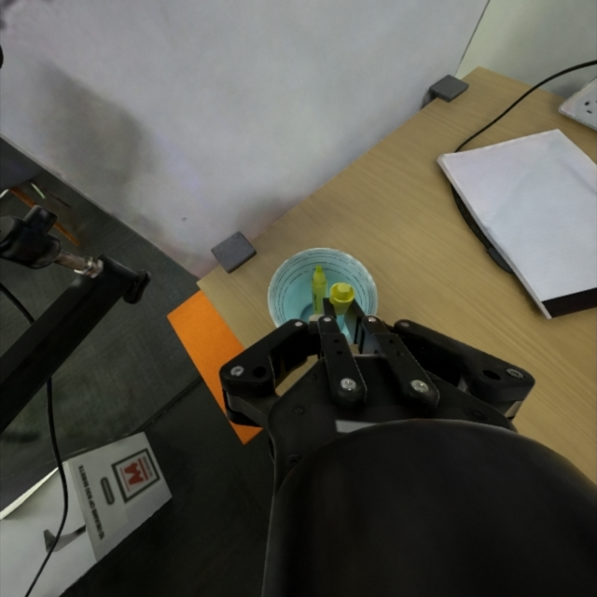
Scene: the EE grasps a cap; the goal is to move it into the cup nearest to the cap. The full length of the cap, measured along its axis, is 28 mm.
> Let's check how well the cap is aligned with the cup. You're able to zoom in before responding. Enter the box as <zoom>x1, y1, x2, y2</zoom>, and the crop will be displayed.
<zoom>240, 180, 480, 420</zoom>
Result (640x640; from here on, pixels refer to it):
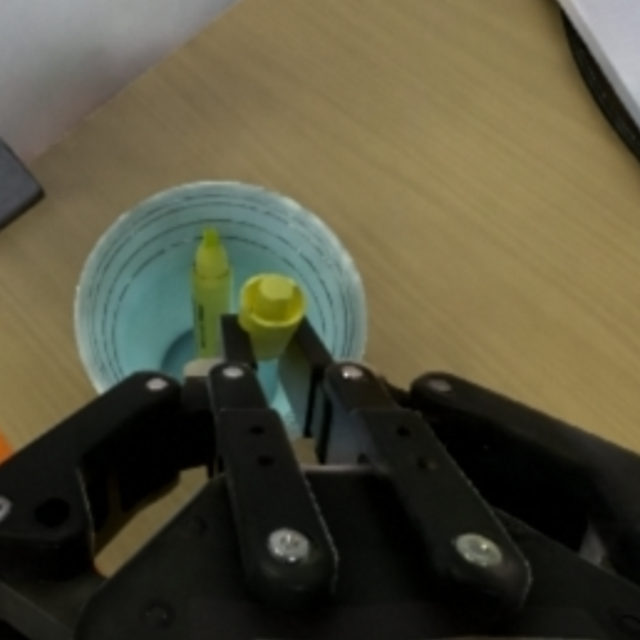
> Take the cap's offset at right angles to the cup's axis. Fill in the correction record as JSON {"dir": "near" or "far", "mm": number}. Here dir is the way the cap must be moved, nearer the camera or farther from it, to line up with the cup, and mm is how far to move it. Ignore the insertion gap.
{"dir": "far", "mm": 11}
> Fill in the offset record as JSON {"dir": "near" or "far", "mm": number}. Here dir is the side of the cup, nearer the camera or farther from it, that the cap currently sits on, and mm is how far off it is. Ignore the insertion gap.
{"dir": "near", "mm": 11}
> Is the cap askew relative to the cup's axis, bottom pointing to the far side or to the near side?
Near side
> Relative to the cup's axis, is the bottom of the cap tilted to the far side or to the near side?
Near side
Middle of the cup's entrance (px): (216, 306)
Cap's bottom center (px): (261, 341)
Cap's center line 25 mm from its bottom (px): (275, 293)
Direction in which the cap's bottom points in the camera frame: [0.01, 0.56, 0.83]
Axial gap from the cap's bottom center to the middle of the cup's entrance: 3 mm
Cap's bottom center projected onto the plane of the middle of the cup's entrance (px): (260, 344)
